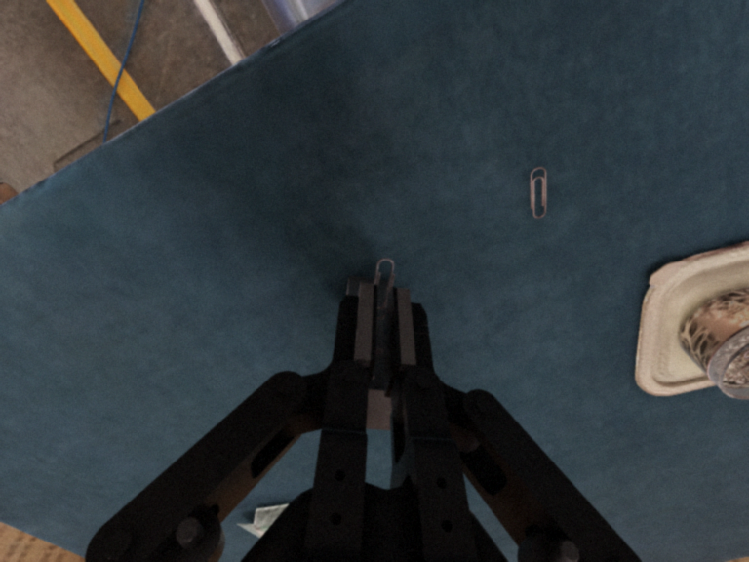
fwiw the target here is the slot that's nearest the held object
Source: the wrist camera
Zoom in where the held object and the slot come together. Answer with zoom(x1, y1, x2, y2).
zoom(330, 240, 480, 390)
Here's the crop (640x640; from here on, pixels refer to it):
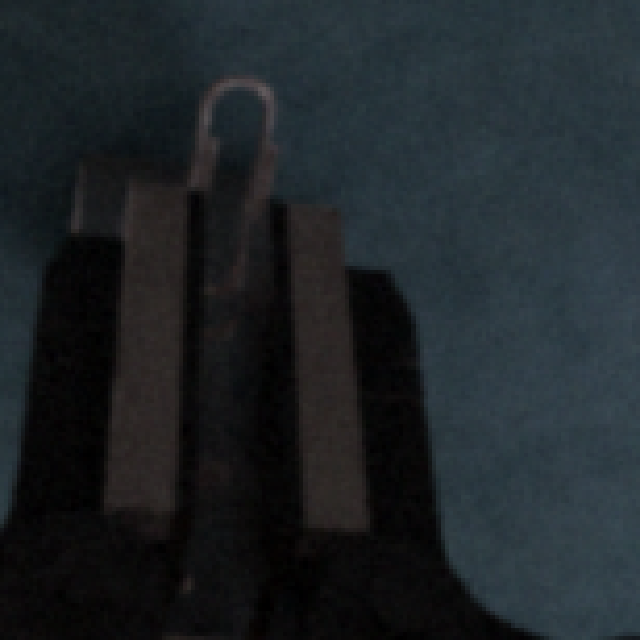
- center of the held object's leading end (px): [202, 340]
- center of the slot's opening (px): [173, 469]
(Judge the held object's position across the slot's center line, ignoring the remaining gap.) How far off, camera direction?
2 mm too close to the camera.
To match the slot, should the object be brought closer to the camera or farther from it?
Farther
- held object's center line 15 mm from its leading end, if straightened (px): [230, 217]
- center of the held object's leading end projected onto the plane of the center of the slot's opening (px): [170, 482]
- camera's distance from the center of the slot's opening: 17.7 cm
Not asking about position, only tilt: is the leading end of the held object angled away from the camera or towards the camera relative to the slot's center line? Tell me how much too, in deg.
towards, 8°
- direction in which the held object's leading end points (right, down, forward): [-0.15, 0.90, 0.42]
